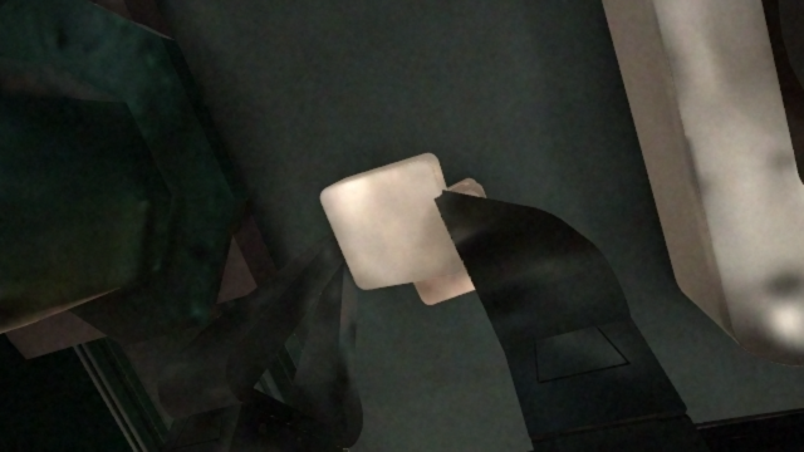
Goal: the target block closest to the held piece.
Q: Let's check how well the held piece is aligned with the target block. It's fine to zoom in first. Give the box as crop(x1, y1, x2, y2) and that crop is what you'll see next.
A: crop(220, 80, 560, 420)
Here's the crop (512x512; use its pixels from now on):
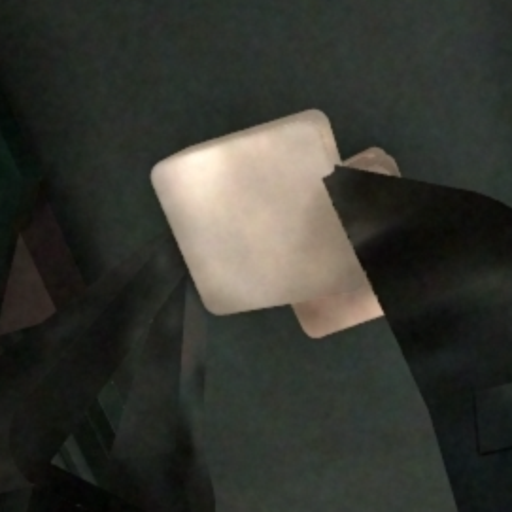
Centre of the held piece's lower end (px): [272, 202]
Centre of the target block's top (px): [343, 258]
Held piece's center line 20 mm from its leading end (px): [258, 227]
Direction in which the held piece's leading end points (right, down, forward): [0.16, -0.31, 0.94]
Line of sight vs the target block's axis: 21°
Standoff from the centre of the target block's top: 7 mm
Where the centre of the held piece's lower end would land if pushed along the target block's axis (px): [280, 196]
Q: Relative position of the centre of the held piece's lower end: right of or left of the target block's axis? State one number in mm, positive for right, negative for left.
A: -18
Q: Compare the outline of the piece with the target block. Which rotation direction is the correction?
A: Counterclockwise
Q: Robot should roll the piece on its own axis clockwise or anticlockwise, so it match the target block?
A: anticlockwise
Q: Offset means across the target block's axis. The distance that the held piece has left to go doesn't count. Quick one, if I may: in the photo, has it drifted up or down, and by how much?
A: Up, 16 mm
